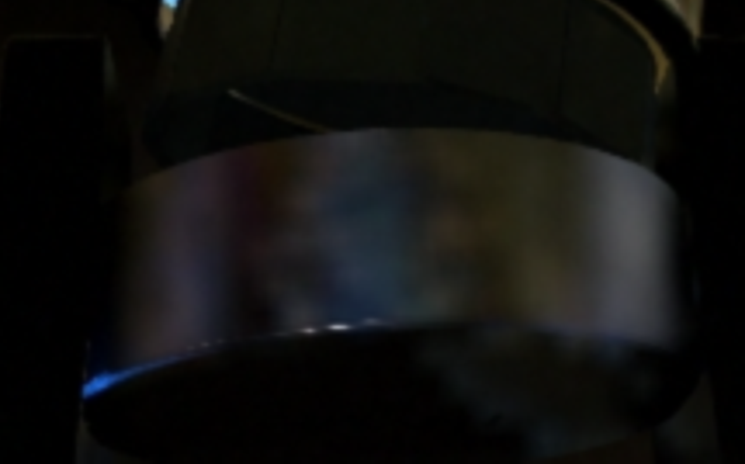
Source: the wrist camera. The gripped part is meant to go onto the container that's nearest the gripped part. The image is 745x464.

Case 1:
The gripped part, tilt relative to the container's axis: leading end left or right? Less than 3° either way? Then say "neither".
Left
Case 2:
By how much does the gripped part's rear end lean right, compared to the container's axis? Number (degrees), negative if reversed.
10.0
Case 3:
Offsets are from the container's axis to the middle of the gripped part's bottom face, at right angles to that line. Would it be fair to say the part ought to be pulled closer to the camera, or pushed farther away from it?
pulled
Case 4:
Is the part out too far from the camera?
Yes
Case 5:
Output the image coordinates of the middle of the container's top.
(397, 179)
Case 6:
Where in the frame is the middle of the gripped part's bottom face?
(388, 241)
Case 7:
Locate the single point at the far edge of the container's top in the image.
(384, 260)
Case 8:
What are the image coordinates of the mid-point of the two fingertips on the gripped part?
(383, 70)
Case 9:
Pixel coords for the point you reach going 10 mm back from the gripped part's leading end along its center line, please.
(392, 379)
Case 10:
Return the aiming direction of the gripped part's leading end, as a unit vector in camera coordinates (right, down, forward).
[-0.06, -0.87, 0.50]
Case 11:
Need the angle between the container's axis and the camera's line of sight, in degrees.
69.2
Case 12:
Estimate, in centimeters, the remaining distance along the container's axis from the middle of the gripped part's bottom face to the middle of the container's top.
0.41 cm
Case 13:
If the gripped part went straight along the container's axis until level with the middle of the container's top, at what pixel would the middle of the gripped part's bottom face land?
(395, 188)
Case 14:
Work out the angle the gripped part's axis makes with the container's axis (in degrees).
10.0
